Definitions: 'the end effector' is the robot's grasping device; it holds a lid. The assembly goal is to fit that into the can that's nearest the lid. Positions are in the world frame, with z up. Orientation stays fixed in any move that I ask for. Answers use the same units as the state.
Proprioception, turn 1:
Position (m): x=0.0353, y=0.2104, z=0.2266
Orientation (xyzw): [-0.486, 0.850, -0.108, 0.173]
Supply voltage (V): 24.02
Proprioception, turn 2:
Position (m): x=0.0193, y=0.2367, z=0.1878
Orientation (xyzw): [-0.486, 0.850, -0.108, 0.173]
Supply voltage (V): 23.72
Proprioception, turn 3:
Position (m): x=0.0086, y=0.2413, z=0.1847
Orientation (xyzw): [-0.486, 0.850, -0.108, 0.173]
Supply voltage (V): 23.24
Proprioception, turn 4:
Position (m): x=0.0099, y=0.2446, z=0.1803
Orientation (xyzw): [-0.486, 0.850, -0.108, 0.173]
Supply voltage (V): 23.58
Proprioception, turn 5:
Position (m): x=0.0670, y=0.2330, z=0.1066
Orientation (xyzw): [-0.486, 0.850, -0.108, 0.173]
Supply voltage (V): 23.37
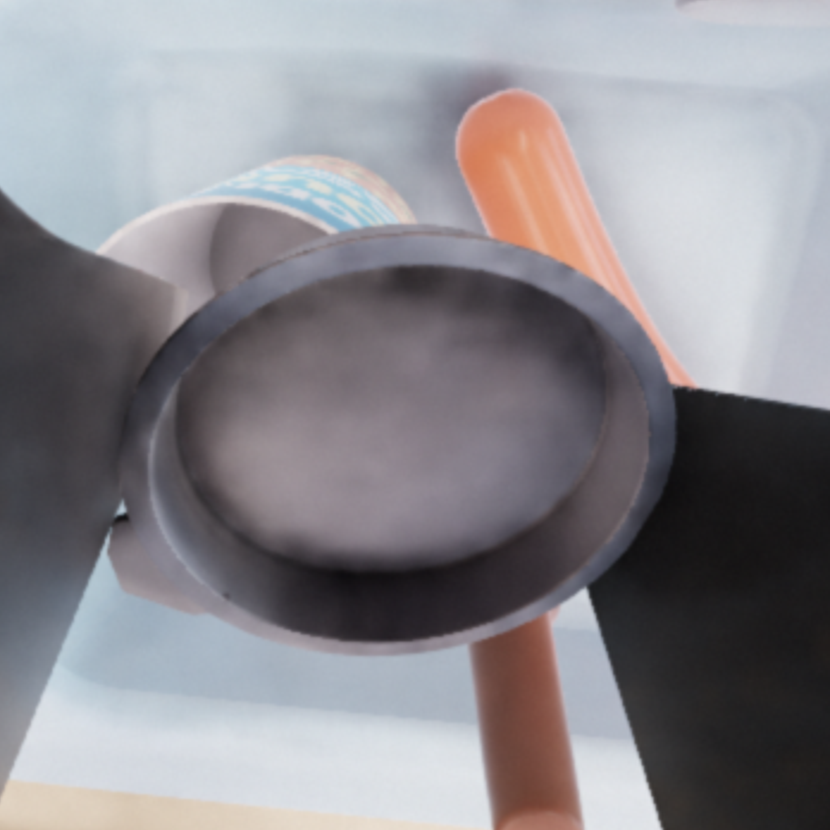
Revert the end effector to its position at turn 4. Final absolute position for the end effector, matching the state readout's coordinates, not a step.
x=0.0099, y=0.2446, z=0.1803
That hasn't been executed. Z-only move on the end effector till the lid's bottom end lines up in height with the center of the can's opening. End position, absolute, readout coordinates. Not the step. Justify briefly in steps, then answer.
Now at x=0.0670, y=0.2330, z=0.1066
Move by x=0.0000, y=0.0000, z=-0.0209
x: 0.0670 + 0.0000 = 0.0670
y: 0.2330 + 0.0000 = 0.2330
z: 0.1066 - 0.0209 = 0.0857
Answer: x=0.0670, y=0.2330, z=0.0857
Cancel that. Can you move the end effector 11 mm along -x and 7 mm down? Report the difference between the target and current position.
x=-0.0110, y=0.0000, z=-0.0070
